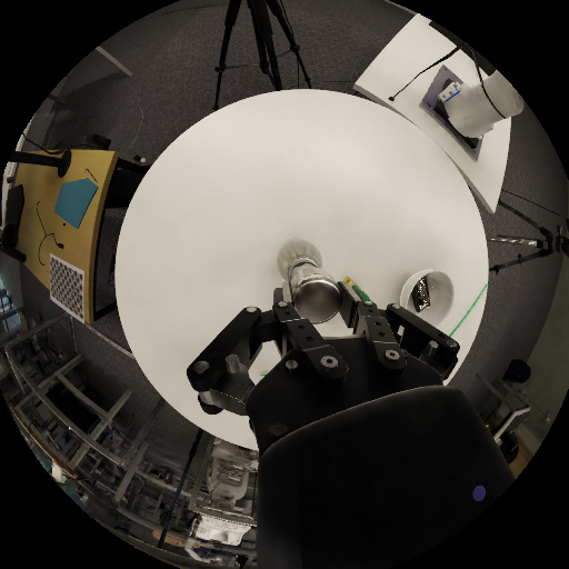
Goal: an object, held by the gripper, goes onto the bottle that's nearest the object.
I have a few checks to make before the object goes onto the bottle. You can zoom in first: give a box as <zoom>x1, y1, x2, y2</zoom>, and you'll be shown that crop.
<zoom>250, 220, 370, 340</zoom>
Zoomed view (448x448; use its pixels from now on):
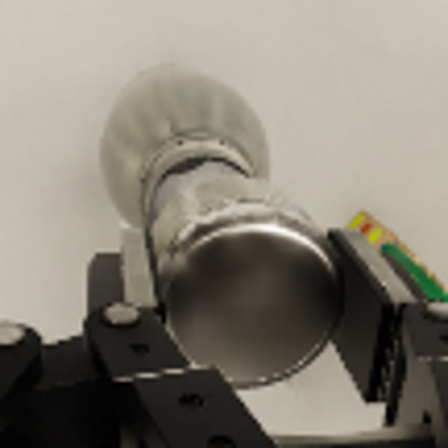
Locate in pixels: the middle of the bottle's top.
(205, 213)
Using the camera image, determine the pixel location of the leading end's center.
(230, 258)
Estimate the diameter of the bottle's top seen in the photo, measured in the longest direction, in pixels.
117 px
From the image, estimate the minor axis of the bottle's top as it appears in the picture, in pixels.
112 px
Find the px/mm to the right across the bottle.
3.6
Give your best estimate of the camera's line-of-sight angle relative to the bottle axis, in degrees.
13 deg
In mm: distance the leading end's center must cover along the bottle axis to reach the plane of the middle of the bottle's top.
Can't tell exactly from nearly end-on: roughly 36 to 58 mm. A look from the side would help.
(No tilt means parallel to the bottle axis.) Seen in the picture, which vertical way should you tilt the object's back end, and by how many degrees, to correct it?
Up, 8°
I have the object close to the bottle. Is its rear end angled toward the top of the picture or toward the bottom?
Bottom
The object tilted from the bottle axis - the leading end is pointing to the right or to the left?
left
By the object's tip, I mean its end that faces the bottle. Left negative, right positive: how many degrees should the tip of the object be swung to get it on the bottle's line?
4°
